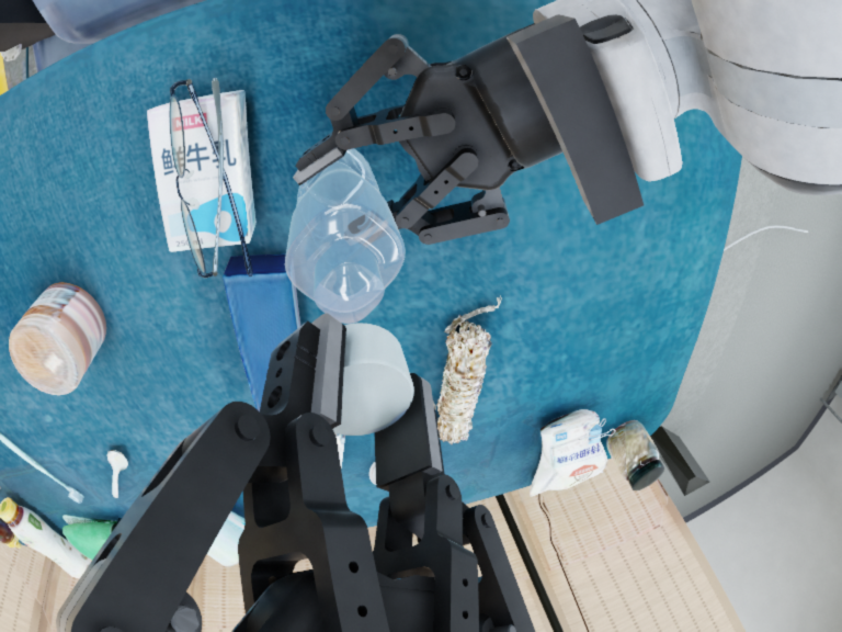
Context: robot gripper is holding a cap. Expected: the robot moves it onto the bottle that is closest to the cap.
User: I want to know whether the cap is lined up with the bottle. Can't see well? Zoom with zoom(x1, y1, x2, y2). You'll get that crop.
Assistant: zoom(250, 250, 490, 490)
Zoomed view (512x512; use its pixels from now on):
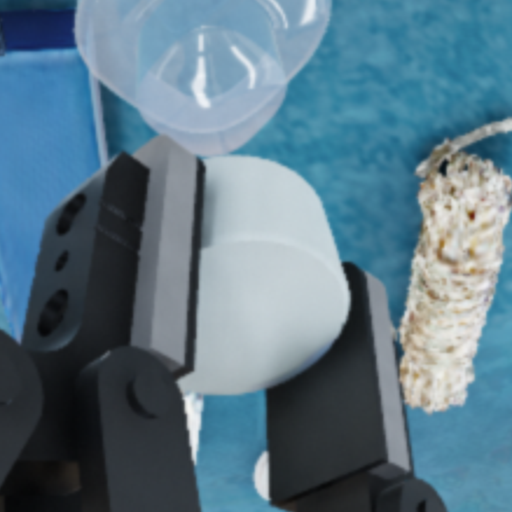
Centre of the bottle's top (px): (212,94)
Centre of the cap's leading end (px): (223,242)
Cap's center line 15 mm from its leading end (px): (235,308)
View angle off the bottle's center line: 31°
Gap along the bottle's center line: 0.0334 m
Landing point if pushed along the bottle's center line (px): (207,129)
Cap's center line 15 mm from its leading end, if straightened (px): (234,307)
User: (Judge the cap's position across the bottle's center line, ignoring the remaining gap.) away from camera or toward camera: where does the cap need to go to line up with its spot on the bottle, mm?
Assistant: toward camera, 7.5 mm
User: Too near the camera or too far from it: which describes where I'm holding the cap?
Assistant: Too far from it.
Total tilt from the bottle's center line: 1°
